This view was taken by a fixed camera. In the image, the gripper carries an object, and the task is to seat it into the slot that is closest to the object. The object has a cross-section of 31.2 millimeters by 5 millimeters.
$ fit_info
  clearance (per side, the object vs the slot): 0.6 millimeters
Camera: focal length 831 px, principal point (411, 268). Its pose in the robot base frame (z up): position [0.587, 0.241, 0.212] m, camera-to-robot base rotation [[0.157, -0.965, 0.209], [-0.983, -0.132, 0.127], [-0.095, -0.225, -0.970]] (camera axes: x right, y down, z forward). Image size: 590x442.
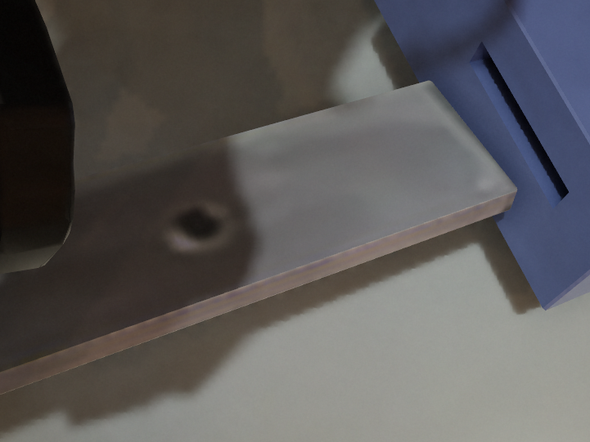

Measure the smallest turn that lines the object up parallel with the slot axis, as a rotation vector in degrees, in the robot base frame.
[0, 0, -1]
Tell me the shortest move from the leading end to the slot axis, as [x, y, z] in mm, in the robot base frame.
[-0.5, -4.5, 7.2]
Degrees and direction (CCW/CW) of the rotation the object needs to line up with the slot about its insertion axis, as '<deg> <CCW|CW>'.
16 CW
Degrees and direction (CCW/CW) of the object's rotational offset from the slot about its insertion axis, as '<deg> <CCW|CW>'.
16 CCW
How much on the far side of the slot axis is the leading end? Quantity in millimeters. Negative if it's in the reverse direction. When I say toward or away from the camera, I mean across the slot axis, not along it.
8.5
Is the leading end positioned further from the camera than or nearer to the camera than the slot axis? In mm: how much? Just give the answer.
further, 8.5 mm
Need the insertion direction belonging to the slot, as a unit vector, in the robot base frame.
[0.52, -0.74, -0.43]
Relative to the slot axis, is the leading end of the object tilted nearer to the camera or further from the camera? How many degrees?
0 degrees
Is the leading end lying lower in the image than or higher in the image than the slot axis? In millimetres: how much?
lower, 0.5 mm
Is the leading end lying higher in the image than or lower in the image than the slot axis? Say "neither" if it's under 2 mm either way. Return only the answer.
neither
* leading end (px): (472, 140)
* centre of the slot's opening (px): (517, 124)
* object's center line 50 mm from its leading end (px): (217, 219)
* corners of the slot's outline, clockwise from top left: (481, 41), (569, 192), (552, 209), (469, 62)
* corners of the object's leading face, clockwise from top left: (430, 79), (524, 185), (517, 205), (426, 99)
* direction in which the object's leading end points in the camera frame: [0.84, -0.32, 0.44]
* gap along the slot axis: 4.5 mm
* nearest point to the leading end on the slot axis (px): (496, 130)
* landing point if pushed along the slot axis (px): (492, 134)
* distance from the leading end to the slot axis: 8.5 mm
